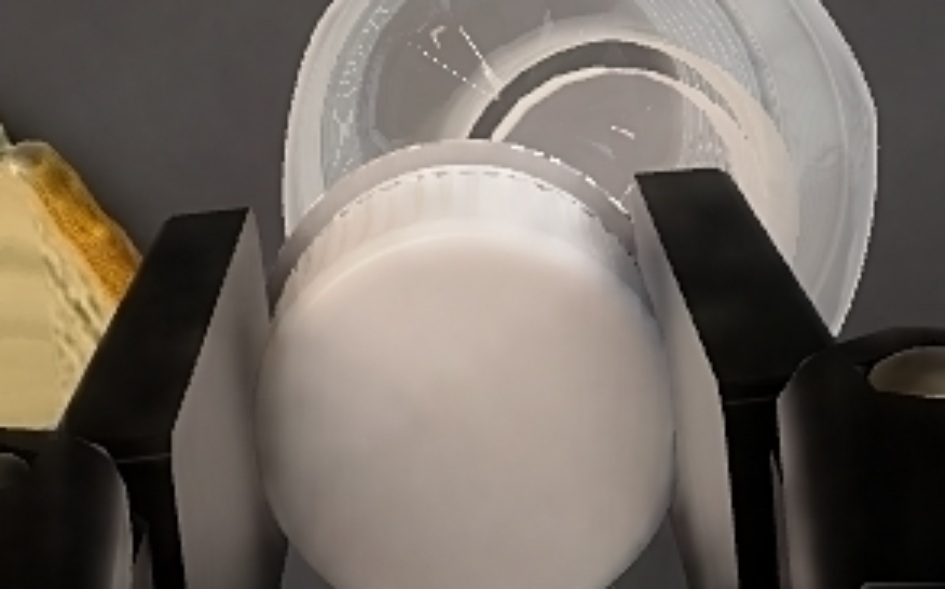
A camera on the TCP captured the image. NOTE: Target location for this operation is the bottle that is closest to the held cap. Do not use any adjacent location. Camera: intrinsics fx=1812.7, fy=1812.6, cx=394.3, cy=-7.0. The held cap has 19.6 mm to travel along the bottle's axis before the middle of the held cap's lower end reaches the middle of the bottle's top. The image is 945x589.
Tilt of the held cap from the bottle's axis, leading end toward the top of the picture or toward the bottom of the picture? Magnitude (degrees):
up, 10.6°

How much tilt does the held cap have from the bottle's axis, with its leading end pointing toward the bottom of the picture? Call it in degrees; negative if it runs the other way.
-10.6

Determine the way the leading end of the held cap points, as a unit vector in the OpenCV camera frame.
[0.03, -0.16, 0.99]

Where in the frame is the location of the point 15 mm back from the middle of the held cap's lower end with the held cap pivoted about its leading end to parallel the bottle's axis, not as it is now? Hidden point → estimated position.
[469, 379]

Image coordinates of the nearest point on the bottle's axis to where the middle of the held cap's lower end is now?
[654, 240]

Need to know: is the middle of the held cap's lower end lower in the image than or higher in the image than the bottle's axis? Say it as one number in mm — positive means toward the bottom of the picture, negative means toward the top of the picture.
6.5

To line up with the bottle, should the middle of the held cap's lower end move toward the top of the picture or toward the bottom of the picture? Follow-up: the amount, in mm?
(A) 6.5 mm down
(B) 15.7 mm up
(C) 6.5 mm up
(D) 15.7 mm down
C

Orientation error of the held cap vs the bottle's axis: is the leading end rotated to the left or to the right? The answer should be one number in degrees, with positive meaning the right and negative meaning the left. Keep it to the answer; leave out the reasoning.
0.4

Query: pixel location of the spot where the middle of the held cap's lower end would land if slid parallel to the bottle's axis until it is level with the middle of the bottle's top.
[461, 296]

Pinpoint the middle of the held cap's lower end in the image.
[465, 337]

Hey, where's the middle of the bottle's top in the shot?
[623, 212]
